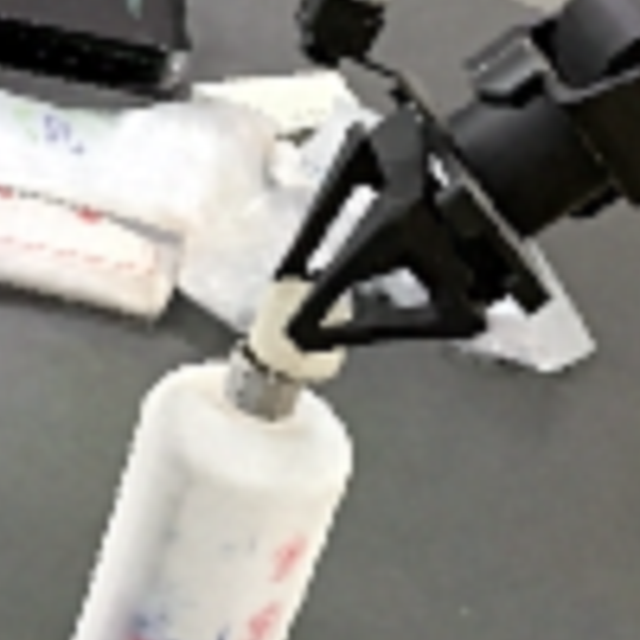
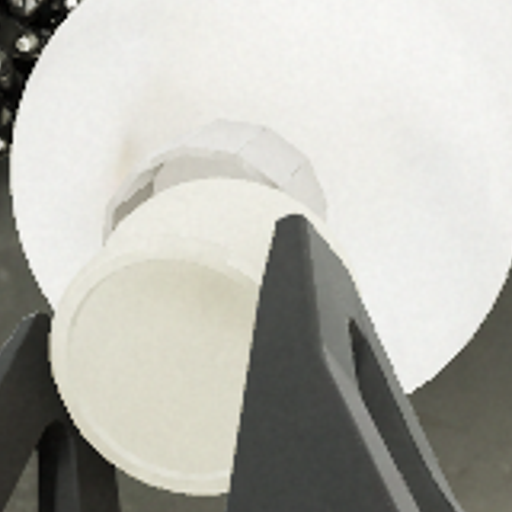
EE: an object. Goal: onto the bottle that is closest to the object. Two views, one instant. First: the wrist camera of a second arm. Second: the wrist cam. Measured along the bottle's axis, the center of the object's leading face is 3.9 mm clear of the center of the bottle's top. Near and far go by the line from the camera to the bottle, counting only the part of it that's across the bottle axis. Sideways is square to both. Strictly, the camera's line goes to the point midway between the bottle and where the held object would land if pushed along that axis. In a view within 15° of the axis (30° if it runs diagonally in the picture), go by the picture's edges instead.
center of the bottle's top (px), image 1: [271, 359]
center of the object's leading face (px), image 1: [293, 353]
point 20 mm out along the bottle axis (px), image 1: [284, 319]
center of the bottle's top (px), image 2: [200, 248]
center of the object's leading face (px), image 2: [230, 304]
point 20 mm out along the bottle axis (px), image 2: [161, 290]
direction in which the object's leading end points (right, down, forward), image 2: [0.30, -0.23, 0.93]
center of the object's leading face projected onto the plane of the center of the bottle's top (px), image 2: [236, 295]
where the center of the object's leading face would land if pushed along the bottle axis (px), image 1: [291, 361]

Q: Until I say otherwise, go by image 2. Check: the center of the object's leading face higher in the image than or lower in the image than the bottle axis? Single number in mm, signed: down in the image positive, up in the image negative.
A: 7

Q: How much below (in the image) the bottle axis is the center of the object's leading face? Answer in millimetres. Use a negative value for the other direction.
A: 7

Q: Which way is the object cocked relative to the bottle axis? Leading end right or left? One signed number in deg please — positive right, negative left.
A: 1

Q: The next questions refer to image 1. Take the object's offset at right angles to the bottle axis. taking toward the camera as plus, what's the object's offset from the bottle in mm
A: -4 mm

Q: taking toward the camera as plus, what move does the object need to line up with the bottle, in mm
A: +4 mm
